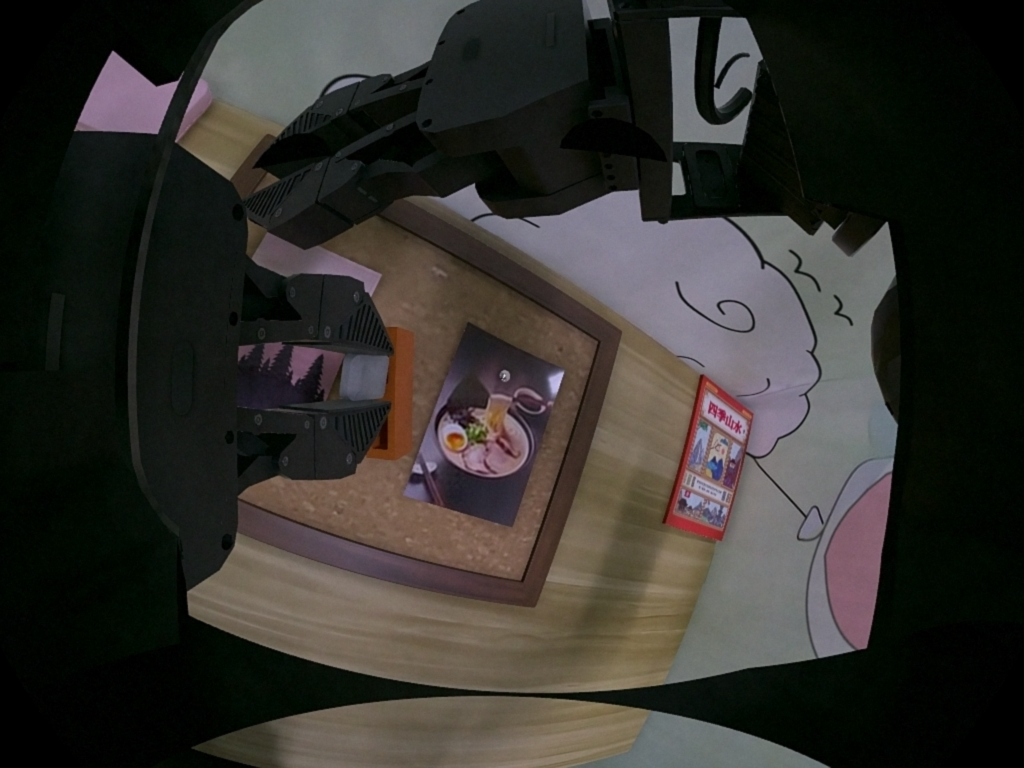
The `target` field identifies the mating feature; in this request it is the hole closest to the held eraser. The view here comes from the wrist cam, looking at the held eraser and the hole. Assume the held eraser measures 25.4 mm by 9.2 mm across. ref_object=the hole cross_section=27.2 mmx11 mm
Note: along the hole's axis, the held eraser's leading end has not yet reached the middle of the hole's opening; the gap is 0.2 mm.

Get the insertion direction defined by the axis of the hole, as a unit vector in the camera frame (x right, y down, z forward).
[0.08, -0.02, 1.00]

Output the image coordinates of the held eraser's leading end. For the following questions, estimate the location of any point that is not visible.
[380, 375]

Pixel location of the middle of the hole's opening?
[380, 361]

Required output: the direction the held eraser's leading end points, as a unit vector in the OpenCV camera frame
[0.06, -0.03, 1.00]

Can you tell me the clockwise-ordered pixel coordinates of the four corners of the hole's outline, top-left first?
[372, 338], [389, 338], [388, 384], [371, 383]

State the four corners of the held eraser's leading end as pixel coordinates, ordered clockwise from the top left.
[376, 355], [390, 357], [384, 396], [370, 394]

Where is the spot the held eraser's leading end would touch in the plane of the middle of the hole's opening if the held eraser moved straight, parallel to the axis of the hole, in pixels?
[380, 375]

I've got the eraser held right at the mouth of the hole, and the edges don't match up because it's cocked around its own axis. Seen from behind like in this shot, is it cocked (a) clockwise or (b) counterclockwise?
a

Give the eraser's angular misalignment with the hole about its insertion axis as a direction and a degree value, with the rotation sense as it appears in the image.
clockwise 8 deg

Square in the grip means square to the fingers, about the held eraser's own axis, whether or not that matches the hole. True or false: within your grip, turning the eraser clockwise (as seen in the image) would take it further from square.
True

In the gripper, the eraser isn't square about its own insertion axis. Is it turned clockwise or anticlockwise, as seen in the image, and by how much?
clockwise, 7°

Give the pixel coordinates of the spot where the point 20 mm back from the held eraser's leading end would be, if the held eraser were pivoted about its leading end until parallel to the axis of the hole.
[366, 376]

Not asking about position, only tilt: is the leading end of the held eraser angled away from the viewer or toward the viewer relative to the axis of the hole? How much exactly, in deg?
1 degree away

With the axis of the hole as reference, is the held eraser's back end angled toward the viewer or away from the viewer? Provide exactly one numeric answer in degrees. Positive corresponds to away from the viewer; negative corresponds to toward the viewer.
-1

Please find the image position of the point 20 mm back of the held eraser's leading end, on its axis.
[366, 376]
